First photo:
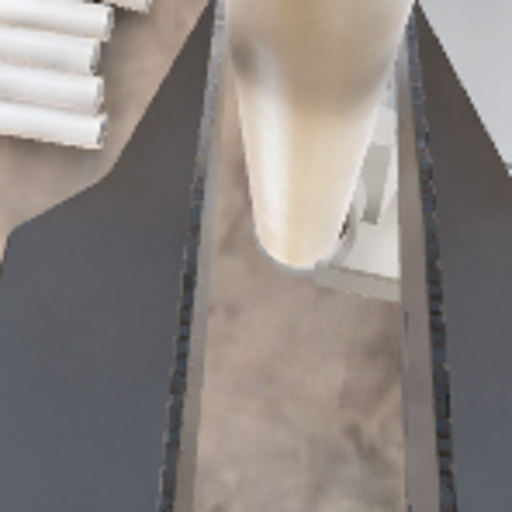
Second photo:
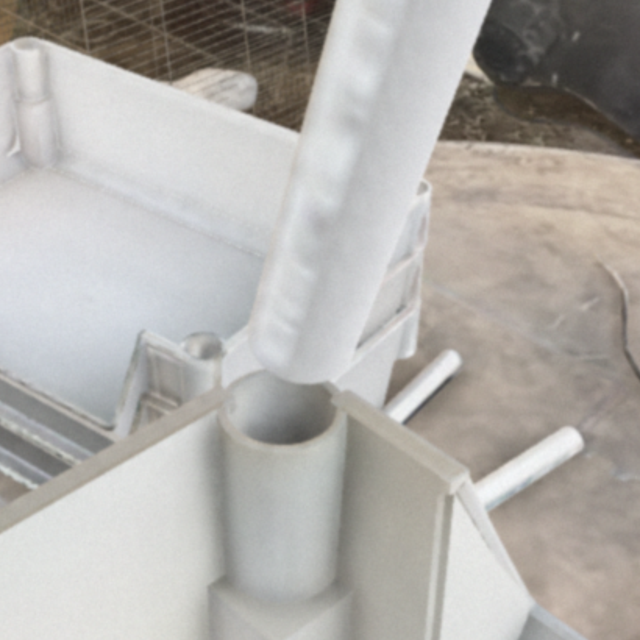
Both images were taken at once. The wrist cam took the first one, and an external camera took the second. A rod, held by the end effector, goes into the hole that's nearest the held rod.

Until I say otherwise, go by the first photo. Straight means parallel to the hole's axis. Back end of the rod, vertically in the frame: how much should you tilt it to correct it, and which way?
17°, down

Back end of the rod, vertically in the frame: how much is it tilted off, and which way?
17°, up

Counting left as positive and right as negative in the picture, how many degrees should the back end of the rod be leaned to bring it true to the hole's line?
6°

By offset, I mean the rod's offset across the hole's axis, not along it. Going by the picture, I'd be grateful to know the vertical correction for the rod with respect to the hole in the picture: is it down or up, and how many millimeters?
Down, 3.0 mm

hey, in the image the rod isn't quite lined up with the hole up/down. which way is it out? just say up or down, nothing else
up

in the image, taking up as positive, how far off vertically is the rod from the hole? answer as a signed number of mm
+3.0 mm
